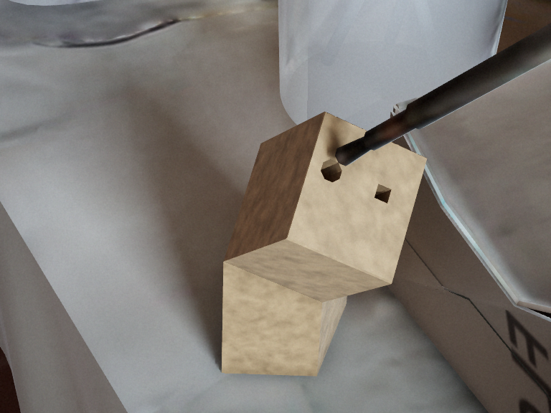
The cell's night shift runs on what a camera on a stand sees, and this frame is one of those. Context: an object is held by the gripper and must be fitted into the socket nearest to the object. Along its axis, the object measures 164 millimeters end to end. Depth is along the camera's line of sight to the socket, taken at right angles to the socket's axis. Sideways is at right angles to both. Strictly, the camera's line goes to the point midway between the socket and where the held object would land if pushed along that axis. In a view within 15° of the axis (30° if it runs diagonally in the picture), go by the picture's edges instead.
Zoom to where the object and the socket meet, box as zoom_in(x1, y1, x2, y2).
zoom_in(290, 120, 390, 220)
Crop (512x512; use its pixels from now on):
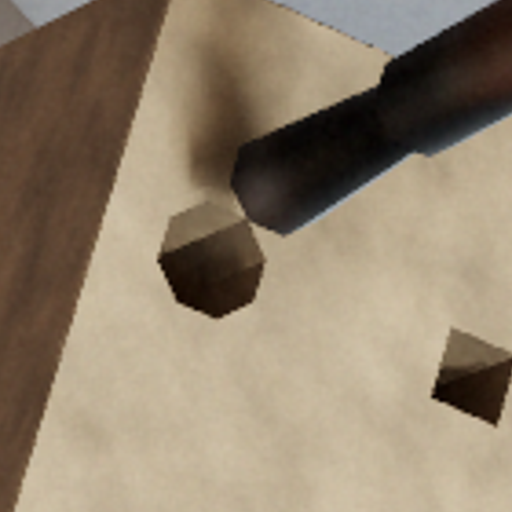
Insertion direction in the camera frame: [-0.41, 0.17, 0.90]
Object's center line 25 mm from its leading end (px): (464, 80)
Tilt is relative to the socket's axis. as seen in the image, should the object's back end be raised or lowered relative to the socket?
it should be lowered.
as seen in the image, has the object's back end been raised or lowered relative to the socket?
it's been raised.
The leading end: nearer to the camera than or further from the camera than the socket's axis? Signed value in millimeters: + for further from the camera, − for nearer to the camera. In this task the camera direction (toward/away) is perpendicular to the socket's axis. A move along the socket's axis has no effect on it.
3
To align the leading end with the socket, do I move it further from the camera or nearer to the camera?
Nearer
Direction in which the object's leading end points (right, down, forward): [-0.45, 0.24, 0.86]
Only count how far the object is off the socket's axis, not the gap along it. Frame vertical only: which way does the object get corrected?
Toward the bottom
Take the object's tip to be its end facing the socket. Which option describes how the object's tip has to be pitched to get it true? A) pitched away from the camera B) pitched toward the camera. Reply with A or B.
A
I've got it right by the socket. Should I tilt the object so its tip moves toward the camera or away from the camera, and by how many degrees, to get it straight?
Tip away from the camera, 4.3°
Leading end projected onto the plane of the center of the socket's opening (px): (229, 206)
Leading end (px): (269, 188)
